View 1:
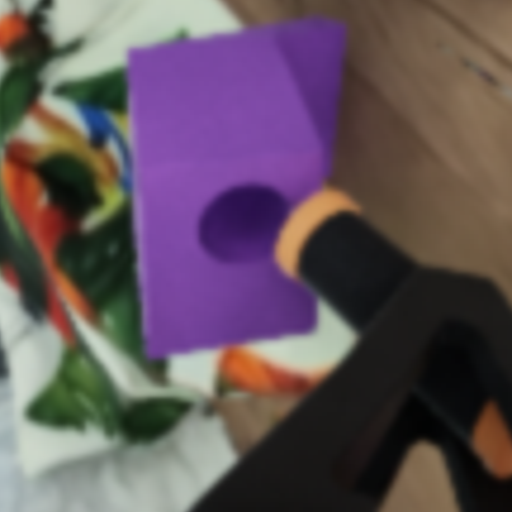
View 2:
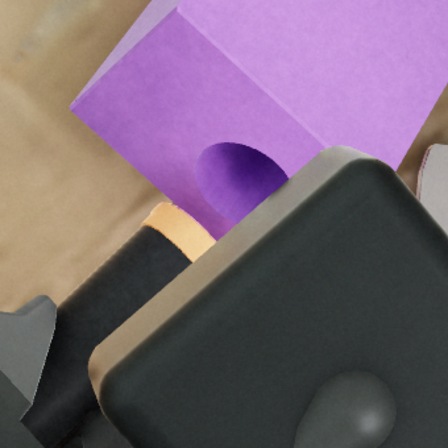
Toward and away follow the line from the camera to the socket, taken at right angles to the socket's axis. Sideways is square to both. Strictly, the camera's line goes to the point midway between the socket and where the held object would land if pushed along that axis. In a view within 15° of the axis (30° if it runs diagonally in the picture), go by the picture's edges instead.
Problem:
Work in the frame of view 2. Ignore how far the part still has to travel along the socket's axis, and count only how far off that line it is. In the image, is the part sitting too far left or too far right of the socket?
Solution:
Left
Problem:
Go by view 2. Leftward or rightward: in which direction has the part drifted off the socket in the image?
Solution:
Leftward
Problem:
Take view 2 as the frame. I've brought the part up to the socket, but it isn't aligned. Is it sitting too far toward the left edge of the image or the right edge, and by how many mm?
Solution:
The left edge, 1.7 mm
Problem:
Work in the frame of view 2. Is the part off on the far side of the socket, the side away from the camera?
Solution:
Yes
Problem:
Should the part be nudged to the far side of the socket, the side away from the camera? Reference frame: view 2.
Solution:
No
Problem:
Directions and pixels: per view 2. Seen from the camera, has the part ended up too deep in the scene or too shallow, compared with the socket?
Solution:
Too deep
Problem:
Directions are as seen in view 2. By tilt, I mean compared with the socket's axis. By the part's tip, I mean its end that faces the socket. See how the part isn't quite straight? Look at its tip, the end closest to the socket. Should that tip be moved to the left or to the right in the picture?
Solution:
Left
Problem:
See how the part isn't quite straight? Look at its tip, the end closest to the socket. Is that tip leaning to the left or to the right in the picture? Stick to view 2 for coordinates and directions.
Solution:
Right
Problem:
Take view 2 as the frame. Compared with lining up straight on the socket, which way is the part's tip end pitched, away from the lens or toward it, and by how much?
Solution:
Toward the lens, 25.8°
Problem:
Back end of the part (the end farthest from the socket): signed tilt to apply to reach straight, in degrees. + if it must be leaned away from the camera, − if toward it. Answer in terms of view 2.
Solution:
-25.8°
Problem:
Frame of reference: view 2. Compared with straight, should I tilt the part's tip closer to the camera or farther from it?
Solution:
Farther from the camera.
